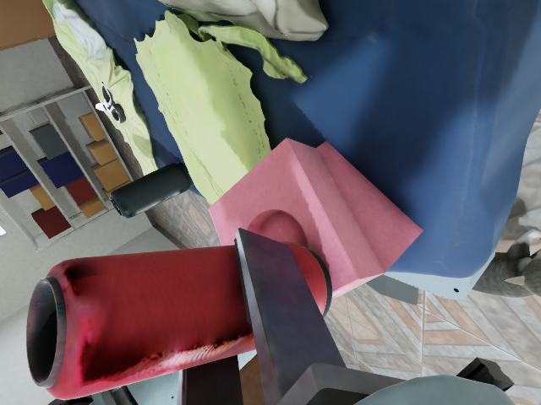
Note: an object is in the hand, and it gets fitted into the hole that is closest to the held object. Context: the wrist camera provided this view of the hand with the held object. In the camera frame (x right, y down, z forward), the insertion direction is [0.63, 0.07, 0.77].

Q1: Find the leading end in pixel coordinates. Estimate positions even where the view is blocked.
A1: [297, 286]
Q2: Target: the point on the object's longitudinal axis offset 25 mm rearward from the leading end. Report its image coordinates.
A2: [271, 290]
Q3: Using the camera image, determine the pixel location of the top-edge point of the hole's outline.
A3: [267, 210]
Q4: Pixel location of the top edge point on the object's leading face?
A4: [291, 246]
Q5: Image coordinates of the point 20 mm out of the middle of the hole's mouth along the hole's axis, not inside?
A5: [253, 252]
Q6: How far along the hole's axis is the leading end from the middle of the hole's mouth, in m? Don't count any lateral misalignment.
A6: 0.0025 m
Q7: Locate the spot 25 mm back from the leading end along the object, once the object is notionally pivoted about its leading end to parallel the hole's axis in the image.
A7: [272, 291]
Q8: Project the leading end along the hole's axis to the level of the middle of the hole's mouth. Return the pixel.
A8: [299, 285]
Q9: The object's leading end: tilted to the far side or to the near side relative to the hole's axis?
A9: Near side
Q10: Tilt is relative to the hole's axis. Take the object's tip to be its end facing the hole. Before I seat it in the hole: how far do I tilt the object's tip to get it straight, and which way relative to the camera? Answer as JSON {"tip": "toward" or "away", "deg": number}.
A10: {"tip": "away", "deg": 2}
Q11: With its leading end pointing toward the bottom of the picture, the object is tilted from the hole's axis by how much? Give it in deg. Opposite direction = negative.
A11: 1
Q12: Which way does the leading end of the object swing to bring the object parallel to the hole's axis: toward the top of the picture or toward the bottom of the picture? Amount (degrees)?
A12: 1 deg up
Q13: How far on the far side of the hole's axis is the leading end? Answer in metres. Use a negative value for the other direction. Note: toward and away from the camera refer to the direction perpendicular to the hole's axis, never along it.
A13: -0.0177
